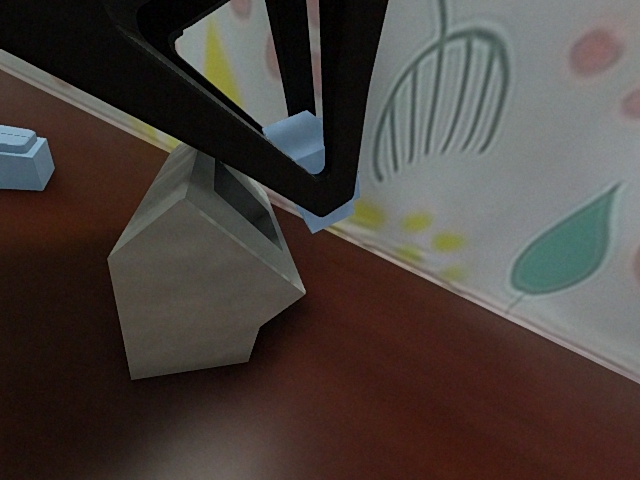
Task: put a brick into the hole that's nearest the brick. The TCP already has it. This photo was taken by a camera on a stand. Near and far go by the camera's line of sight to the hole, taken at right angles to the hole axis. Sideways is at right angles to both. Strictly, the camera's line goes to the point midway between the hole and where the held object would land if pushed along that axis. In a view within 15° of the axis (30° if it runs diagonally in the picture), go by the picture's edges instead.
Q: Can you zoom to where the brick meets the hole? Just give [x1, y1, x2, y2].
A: [170, 100, 390, 320]
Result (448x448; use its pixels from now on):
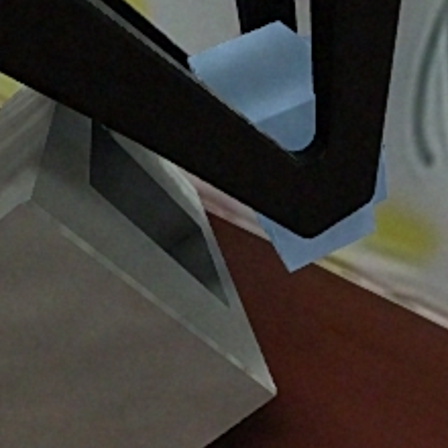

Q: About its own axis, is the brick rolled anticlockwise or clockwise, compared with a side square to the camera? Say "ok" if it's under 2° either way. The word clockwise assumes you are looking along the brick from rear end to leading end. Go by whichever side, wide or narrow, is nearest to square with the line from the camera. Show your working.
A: Across its leading end, its midline runs from (207, 88) to (262, 227)
Square to the camera, that would run from (200, 84) to (273, 242)
So it's rolled about 32° anticlockwise
Answer: Anticlockwise

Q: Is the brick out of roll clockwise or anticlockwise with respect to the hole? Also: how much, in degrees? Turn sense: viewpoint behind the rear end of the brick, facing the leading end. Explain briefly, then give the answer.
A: Across its leading end, its midline runs from (207, 88) to (262, 227)
Matched to the hole, that would run from (204, 84) to (265, 232)
So it's rolled about 8° anticlockwise
Answer: Anticlockwise, 8°

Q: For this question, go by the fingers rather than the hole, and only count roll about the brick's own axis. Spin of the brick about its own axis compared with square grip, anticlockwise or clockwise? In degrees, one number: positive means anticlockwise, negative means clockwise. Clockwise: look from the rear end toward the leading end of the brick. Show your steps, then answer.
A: Across its leading end, its midline runs from (207, 88) to (262, 227)
Square in the fingers, that would run from (204, 85) to (265, 232)
So it's rolled about 6° anticlockwise
Answer: +6

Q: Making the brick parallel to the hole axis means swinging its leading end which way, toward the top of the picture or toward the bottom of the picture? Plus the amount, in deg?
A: Down, 13°

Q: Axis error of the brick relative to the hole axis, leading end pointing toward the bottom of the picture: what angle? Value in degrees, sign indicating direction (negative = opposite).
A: -13

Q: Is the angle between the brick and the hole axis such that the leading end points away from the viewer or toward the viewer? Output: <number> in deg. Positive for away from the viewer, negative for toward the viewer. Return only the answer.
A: -7

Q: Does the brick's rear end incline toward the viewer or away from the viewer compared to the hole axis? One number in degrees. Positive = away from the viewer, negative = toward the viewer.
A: +7

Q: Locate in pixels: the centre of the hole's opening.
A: (160, 211)

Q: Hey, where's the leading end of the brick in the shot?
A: (239, 168)

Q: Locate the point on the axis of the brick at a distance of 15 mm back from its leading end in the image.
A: (309, 136)

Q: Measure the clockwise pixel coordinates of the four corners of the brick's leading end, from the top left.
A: (185, 57), (235, 129), (290, 274), (240, 190)

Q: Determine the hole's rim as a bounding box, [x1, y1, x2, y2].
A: [89, 115, 231, 310]

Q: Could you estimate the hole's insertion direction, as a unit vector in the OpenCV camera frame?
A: [-0.80, 0.59, 0.08]

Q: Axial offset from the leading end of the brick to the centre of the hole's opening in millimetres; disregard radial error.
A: 16.7 mm

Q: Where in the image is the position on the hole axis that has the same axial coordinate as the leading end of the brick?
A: (230, 157)

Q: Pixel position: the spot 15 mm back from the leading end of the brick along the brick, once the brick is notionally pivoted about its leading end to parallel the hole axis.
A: (302, 118)

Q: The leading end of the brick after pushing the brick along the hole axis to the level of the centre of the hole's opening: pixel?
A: (170, 221)
